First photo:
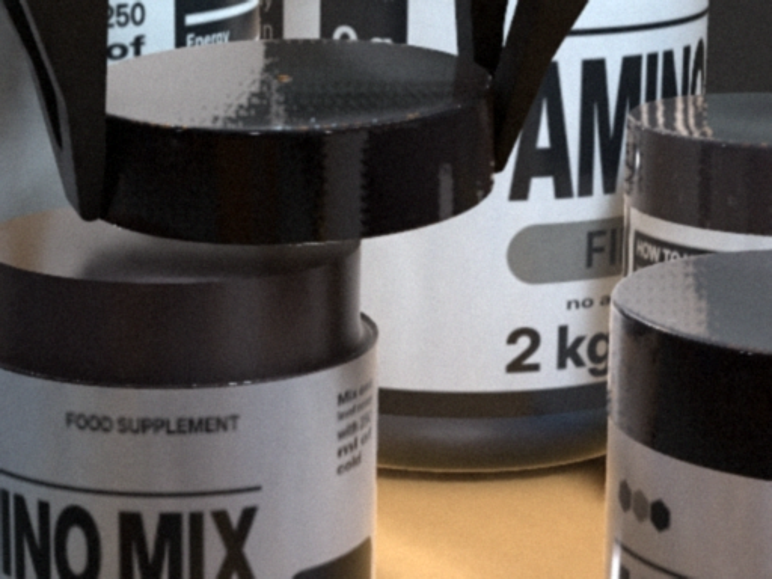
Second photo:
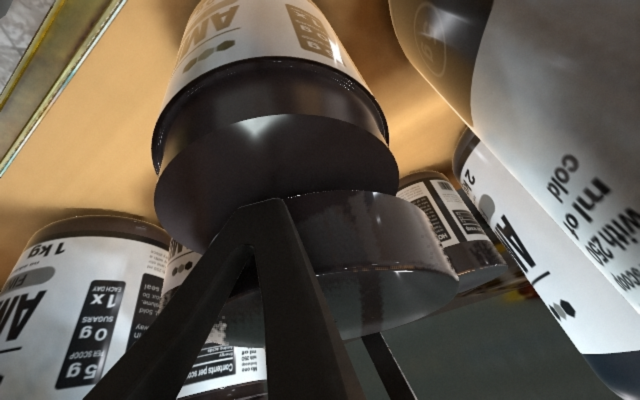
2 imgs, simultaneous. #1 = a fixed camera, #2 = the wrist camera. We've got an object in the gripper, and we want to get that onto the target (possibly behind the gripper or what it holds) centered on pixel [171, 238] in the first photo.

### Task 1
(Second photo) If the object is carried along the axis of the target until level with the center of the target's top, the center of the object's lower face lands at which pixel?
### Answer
[318, 241]

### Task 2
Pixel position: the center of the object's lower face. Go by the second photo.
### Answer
[322, 260]

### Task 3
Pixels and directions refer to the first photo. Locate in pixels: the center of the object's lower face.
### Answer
[286, 186]

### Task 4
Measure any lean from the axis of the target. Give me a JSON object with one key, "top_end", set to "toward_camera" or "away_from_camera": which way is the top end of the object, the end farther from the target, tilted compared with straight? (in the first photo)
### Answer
{"top_end": "toward_camera"}

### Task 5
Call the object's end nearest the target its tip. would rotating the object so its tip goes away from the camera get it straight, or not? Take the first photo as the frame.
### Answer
no

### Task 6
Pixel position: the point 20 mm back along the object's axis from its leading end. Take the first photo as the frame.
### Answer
[283, 99]

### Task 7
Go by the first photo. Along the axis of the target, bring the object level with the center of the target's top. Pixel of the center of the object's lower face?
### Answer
[286, 228]

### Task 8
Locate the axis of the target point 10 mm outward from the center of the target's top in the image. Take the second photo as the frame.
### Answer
[292, 238]

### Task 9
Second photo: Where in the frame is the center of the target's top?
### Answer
[288, 214]

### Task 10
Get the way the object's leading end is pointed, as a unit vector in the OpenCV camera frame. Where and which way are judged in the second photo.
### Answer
[-0.14, -0.77, 0.62]

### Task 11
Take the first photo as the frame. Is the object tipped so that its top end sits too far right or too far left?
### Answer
left

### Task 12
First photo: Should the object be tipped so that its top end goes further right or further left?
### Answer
right

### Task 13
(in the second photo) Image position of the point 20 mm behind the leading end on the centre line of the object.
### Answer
[330, 309]

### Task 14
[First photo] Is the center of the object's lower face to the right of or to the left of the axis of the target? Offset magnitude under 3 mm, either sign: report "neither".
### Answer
right

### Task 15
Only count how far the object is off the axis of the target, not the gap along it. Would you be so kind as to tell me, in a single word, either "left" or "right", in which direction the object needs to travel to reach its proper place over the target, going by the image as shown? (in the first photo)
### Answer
left

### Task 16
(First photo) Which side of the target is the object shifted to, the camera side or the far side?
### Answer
The far side, 10.1 mm.

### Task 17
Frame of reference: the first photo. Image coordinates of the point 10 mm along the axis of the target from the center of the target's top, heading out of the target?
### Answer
[170, 193]
